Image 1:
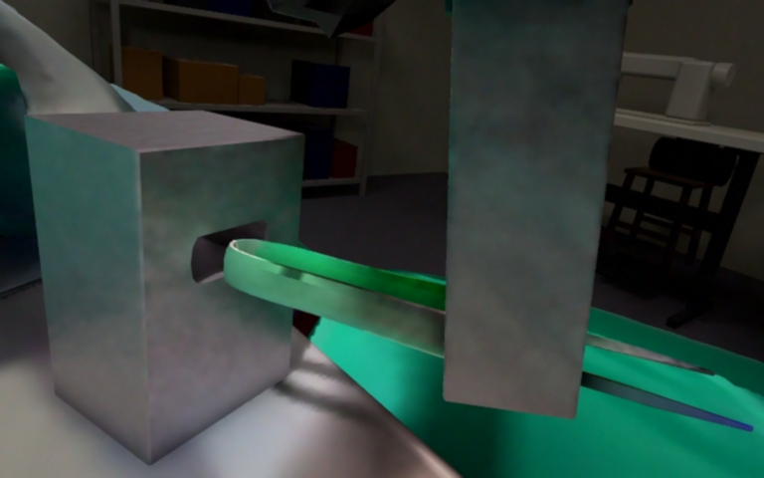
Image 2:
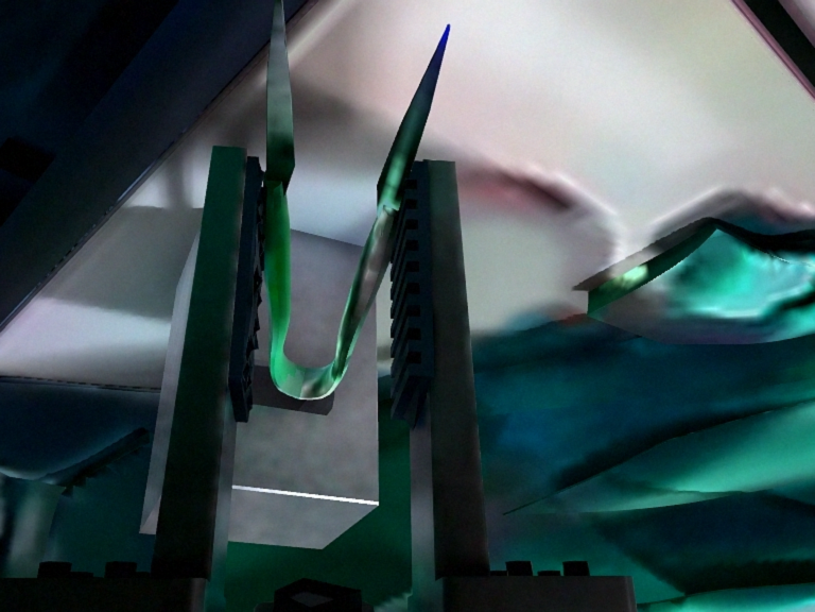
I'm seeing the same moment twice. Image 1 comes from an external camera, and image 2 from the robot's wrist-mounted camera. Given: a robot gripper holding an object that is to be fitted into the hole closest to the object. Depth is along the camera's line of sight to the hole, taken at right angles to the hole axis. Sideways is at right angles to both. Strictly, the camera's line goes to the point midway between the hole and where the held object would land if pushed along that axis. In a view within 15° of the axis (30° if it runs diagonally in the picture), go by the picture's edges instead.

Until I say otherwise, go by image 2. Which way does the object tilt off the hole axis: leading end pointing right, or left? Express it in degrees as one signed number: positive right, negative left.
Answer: +13
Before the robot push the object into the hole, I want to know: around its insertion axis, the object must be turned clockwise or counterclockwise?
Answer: Counterclockwise
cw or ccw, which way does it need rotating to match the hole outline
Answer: ccw
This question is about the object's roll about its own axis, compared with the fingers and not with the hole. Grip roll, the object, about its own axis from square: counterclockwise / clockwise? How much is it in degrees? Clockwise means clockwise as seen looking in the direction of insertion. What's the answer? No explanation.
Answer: 7° clockwise
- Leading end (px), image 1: [228, 256]
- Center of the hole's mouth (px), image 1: [232, 251]
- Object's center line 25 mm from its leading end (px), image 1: [318, 282]
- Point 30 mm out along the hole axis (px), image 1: [323, 287]
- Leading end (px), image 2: [303, 385]
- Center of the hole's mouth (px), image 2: [287, 386]
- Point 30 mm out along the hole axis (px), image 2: [326, 332]
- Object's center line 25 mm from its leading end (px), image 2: [311, 335]
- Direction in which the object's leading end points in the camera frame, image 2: [-0.18, 0.56, 0.81]
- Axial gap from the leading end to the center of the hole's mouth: 2 mm
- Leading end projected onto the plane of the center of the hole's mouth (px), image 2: [300, 389]
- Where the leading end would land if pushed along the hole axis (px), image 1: [221, 253]
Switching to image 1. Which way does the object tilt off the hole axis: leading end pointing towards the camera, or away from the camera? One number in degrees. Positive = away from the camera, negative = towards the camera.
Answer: -13
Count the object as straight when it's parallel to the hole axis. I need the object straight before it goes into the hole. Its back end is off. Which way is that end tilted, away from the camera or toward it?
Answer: Away from the camera.
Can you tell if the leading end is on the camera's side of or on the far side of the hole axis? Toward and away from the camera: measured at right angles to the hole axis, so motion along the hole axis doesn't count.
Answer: Camera's side
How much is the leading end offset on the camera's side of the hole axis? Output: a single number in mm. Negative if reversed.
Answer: +3
